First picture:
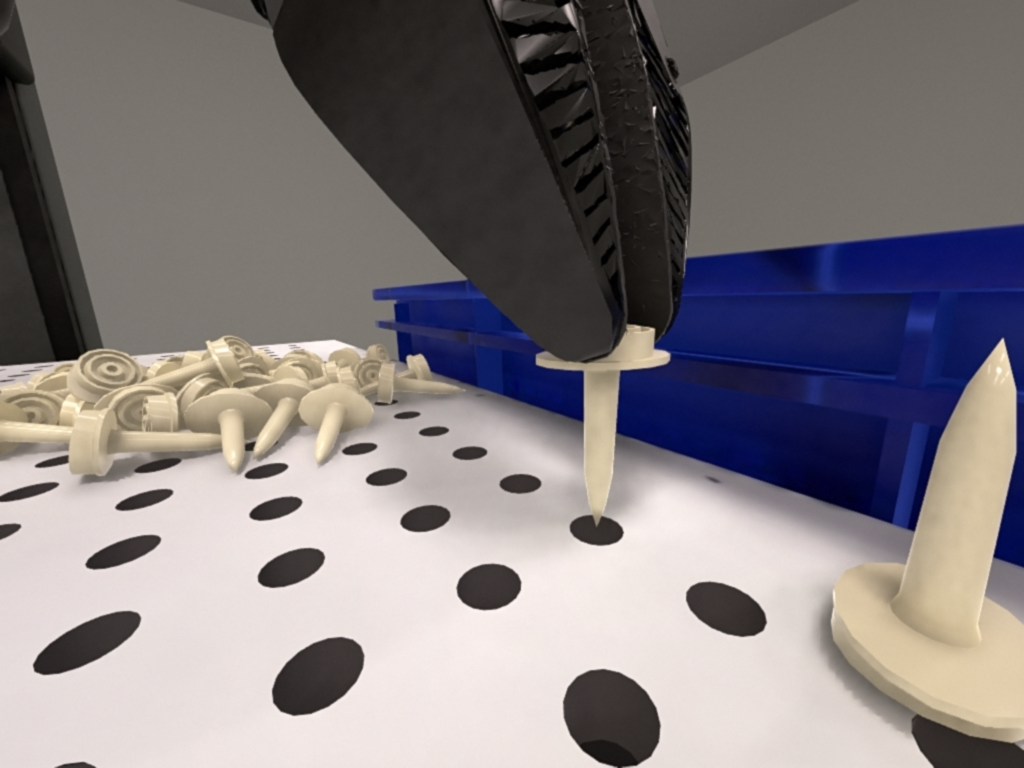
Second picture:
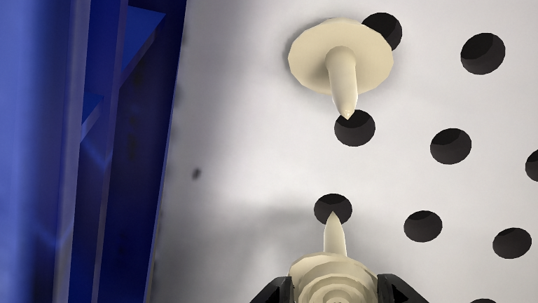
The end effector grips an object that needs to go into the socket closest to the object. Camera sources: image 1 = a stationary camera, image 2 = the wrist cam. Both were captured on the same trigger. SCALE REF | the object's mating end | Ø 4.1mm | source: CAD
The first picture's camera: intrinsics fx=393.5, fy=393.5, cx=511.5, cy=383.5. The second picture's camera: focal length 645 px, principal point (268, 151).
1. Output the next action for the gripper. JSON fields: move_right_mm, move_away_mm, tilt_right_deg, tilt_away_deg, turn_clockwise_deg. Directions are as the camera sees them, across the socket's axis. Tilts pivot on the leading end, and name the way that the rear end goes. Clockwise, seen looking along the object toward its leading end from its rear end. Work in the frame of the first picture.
{"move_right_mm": -0.1, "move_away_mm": -0.1, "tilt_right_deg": 0, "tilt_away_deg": 0, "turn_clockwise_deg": 0}
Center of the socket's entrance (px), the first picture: (596, 529)
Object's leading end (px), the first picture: (596, 527)
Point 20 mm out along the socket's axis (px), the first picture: (598, 431)
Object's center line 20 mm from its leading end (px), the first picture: (599, 428)
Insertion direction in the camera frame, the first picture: [0.03, 0.98, 0.22]
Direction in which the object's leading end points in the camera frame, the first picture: [0.02, 0.97, 0.22]
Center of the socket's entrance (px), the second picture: (333, 209)
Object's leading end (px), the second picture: (332, 210)
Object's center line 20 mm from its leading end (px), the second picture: (335, 255)
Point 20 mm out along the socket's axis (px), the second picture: (335, 254)
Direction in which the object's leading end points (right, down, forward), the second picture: [0.06, -0.45, 0.89]
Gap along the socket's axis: 0.4 mm
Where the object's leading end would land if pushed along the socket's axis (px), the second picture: (332, 209)
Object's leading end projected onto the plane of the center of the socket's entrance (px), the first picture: (596, 529)
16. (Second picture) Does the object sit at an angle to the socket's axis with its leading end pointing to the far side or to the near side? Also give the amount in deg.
0°
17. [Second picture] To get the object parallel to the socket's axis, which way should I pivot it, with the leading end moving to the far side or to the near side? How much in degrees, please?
0°
